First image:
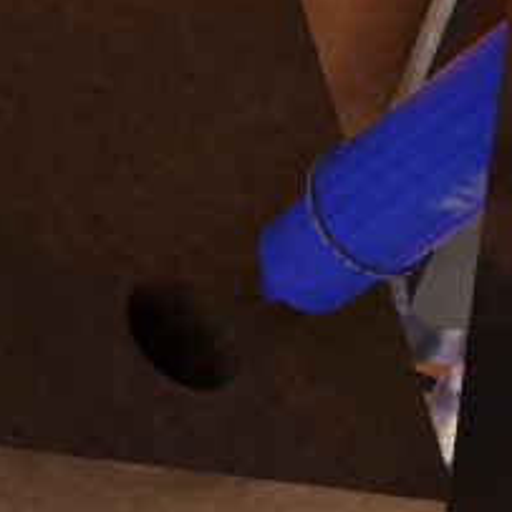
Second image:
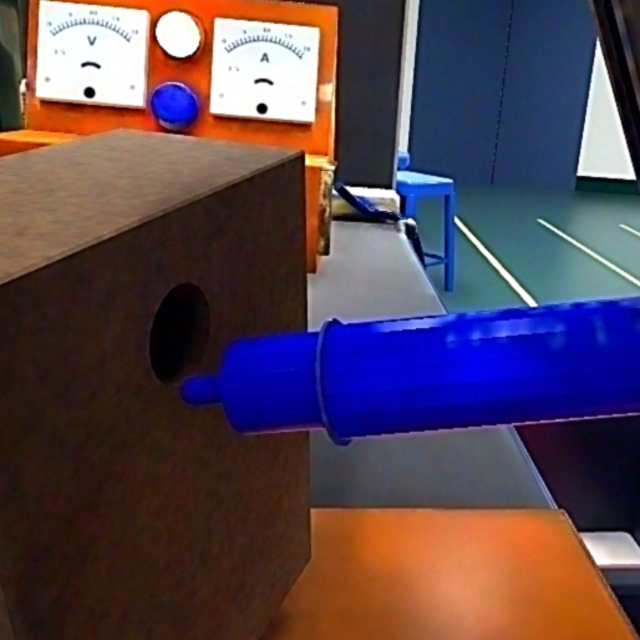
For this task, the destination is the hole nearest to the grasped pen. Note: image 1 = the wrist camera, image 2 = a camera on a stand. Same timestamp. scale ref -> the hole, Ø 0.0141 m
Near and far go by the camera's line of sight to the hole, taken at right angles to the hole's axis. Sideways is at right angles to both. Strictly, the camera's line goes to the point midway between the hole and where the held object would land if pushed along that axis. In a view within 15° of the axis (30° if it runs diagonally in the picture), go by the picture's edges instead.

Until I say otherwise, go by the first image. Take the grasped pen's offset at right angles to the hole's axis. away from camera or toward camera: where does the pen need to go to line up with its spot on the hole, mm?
toward camera, 8.4 mm
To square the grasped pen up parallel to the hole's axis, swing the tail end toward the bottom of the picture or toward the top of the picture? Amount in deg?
3.3 degrees up
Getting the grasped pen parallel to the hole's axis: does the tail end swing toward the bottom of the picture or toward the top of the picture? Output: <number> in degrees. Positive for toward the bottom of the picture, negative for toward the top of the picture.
-3.3
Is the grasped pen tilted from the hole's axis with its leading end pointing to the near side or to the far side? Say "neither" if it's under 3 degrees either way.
far side
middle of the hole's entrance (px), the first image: (185, 332)
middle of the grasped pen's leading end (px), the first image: (267, 292)
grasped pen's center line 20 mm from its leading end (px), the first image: (371, 214)
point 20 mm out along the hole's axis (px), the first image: (308, 222)
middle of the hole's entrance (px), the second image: (181, 334)
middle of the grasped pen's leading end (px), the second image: (182, 392)
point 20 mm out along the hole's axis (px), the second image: (319, 361)
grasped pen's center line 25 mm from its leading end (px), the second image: (374, 374)
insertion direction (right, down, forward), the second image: [-0.96, -0.17, 0.24]
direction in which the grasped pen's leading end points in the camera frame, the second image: [-0.98, 0.10, 0.19]
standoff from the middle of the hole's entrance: 4.8 mm
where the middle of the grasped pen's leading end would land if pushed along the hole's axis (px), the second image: (148, 385)
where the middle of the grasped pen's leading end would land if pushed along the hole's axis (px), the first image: (239, 316)
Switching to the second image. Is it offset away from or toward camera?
Toward
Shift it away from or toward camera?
Away
